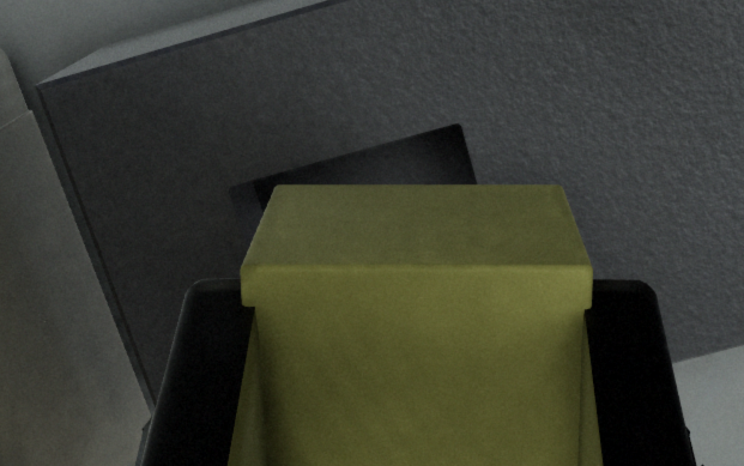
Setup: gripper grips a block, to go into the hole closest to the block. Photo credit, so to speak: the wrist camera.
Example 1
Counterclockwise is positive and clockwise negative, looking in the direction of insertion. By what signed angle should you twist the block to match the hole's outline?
+15.8°
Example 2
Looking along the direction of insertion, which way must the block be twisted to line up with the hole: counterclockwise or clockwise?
counterclockwise
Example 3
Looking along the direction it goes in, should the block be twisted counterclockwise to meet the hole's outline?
Yes.
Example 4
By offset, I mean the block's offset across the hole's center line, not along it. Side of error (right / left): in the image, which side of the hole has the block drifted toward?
Right
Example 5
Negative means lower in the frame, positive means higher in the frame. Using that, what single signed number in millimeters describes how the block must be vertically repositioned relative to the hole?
-4.8 mm
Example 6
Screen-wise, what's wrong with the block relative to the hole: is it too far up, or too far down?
It's too far up on the screen.
